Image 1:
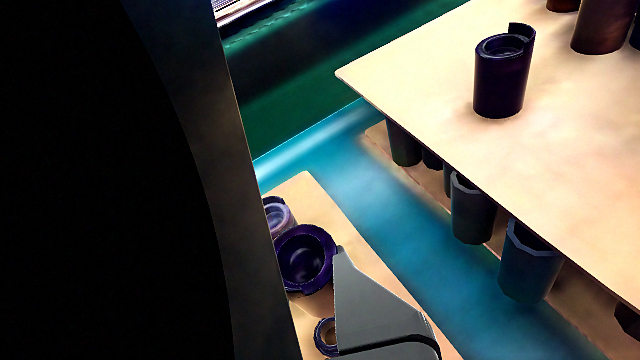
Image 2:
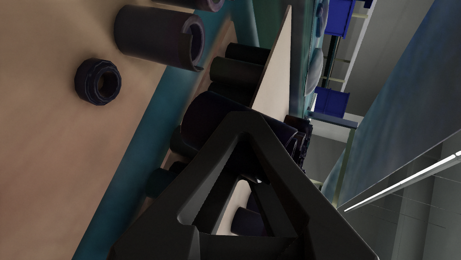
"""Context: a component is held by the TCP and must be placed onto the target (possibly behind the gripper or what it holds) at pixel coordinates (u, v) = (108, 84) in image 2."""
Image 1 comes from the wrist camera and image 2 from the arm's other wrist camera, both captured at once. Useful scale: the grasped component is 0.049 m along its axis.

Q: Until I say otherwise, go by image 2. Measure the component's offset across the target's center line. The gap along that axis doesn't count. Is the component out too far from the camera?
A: Yes
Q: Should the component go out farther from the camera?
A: No
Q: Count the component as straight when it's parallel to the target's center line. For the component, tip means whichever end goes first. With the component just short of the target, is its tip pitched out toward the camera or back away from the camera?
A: Back away from the camera
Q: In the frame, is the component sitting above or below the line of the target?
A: Below
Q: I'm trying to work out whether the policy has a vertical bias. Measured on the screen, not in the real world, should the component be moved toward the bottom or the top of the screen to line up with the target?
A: Top
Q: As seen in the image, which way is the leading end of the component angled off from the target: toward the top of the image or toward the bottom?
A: top
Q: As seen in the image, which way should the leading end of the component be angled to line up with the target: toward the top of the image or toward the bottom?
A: bottom
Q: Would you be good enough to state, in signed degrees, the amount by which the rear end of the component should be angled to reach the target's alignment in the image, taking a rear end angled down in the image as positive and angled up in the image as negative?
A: -9°
